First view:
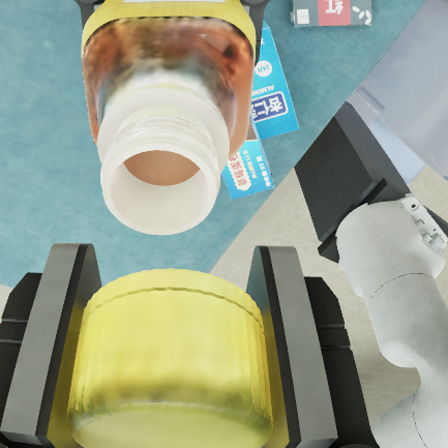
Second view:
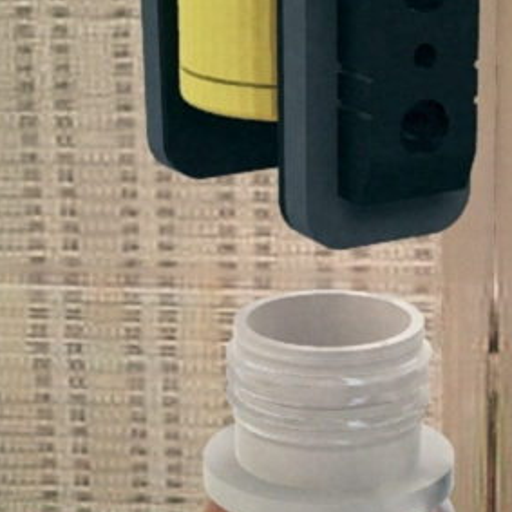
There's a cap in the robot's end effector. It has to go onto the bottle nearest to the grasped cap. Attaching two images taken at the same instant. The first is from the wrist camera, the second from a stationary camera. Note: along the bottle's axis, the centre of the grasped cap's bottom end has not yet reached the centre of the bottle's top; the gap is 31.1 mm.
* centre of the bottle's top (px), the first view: (159, 192)
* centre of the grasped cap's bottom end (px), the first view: (172, 326)
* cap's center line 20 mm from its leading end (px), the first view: (169, 436)
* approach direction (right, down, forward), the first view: [0.02, -0.75, 0.67]
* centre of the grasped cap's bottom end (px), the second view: (306, 94)
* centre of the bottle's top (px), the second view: (328, 318)
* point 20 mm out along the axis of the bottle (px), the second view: (328, 169)
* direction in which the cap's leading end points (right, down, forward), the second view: [0.01, 0.96, 0.29]
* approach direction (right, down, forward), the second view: [0.00, 0.96, 0.28]
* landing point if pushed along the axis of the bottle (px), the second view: (307, 333)
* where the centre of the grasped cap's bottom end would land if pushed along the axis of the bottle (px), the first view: (176, 212)
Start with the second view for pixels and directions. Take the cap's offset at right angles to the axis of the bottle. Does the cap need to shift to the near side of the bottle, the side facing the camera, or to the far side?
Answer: far
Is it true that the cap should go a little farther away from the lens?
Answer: Yes
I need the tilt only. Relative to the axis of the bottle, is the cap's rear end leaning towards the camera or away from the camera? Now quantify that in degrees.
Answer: 0 degrees
